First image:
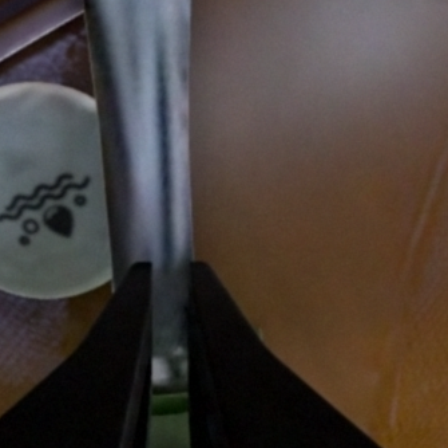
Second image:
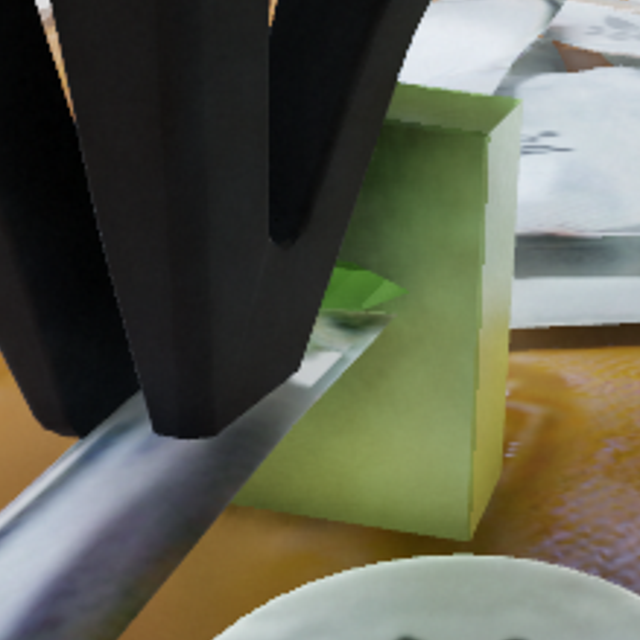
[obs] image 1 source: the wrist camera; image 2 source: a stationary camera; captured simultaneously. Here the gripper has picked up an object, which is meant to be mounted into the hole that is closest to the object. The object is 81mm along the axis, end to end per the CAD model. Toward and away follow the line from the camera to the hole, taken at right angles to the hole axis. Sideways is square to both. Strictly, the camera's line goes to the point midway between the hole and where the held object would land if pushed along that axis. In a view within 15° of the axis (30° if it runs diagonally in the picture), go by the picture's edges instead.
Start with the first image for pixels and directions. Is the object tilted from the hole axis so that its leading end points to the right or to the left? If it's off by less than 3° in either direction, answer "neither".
neither
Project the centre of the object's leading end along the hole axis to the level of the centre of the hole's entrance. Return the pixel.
x=162, y=399
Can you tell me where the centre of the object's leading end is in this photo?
x=162, y=398
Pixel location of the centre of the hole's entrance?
x=160, y=406
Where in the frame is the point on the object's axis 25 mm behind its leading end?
x=154, y=282
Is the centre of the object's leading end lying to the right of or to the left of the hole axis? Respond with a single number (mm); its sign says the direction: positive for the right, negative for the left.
0
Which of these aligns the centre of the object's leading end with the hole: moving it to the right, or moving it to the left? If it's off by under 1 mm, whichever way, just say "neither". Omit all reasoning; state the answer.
neither
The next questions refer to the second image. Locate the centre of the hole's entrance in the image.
x=311, y=283
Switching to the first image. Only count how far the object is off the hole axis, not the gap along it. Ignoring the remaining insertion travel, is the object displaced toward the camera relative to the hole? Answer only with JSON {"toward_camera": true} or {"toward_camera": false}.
{"toward_camera": false}
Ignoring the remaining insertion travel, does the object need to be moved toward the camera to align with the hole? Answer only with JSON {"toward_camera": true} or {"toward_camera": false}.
{"toward_camera": true}
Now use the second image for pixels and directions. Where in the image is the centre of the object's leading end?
x=309, y=305
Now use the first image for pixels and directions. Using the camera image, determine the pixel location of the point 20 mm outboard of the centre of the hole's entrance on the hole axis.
x=155, y=315
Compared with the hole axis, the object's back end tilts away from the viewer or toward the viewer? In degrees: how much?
0°
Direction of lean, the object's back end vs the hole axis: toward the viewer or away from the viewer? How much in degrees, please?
0°
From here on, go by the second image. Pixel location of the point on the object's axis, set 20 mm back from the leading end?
x=217, y=399
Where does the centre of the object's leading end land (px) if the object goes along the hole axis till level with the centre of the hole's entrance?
x=310, y=304
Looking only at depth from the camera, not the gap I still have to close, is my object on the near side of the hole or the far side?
It's on the far side.
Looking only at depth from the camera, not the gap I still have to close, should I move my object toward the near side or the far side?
Toward the near side.
